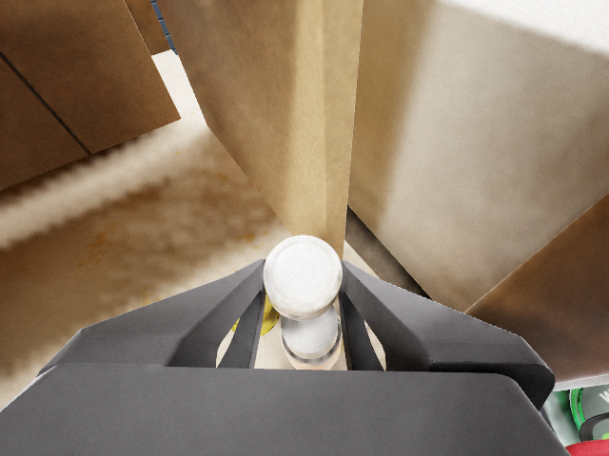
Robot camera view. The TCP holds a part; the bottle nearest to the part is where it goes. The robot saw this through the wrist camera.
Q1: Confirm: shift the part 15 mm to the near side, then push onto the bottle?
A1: No. Tilt the part's top 4° left and 7° to the far side, pivoting on its lower end. Then make that move, and guide it straight on.
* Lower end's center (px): (302, 281)
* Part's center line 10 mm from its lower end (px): (302, 273)
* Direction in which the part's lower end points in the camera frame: [-0.01, 0.49, 0.87]
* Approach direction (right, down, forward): [0.08, 0.58, 0.81]
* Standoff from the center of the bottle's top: 7 mm
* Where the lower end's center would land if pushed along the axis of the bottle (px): (303, 288)
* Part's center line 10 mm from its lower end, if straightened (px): (300, 271)
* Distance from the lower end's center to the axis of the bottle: 15 mm
